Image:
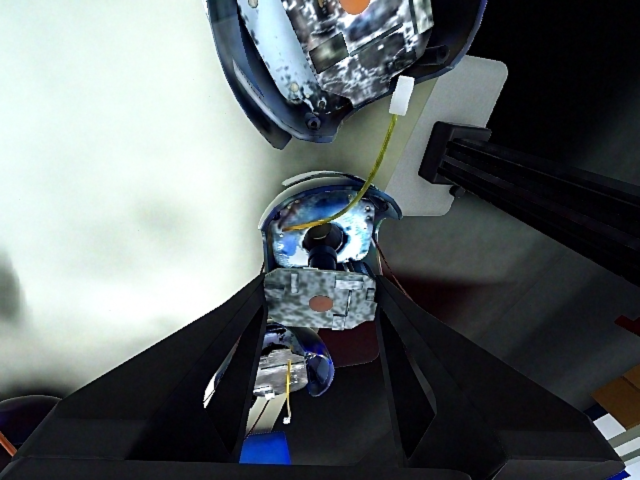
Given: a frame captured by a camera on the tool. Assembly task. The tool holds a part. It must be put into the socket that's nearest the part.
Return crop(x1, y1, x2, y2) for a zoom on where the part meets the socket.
crop(260, 180, 420, 340)
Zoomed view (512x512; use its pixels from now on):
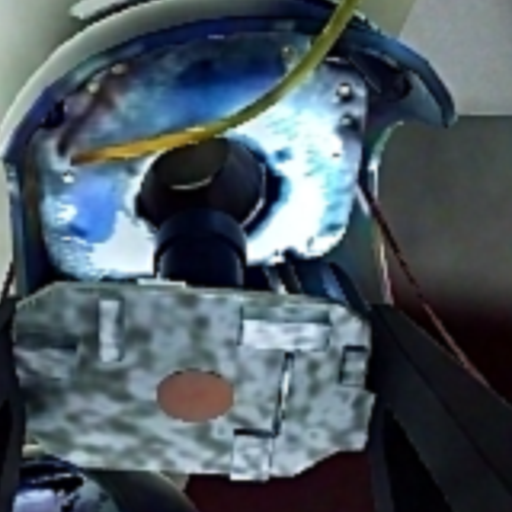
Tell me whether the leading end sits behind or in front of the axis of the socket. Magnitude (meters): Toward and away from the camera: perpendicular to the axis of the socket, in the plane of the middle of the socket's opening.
behind, 0.002 m
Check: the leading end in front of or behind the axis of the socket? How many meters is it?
behind, 0.002 m
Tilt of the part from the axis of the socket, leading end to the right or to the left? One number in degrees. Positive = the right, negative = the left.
+13
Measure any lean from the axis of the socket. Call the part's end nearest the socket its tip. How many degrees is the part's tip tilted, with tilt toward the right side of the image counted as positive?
13°
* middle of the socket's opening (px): x=203, y=193
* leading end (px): x=201, y=242
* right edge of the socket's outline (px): x=265, y=171
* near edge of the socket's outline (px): x=186, y=140
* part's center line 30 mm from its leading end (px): x=195, y=377
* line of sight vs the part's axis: 40°
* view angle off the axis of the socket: 36°
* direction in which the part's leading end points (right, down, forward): [0.04, -0.59, 0.80]
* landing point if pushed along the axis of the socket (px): x=189, y=208
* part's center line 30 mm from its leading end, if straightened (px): x=242, y=368
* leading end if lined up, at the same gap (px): x=216, y=227
